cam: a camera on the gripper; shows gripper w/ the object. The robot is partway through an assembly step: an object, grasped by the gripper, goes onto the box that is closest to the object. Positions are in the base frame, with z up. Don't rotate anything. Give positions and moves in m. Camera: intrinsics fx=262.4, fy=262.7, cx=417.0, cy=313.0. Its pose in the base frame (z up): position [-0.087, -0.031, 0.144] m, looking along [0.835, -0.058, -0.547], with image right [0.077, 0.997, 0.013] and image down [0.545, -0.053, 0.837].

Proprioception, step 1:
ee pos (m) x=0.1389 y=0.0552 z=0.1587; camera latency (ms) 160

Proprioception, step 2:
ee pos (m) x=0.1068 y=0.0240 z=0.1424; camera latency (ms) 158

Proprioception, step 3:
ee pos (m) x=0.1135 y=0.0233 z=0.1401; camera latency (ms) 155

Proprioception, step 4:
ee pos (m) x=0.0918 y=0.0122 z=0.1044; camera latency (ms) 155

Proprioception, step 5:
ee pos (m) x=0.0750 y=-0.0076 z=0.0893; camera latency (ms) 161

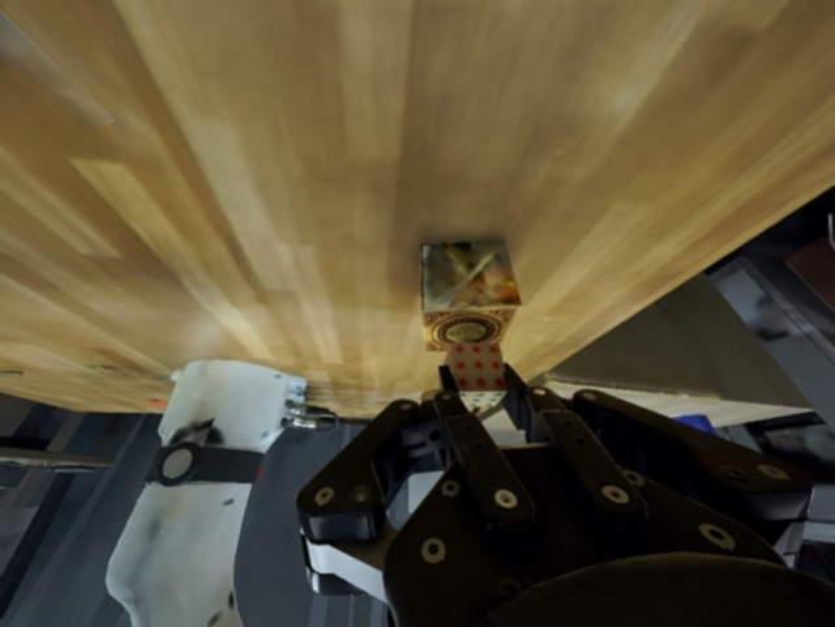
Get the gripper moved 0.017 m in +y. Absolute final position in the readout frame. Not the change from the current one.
x=0.0750 y=0.0094 z=0.0893
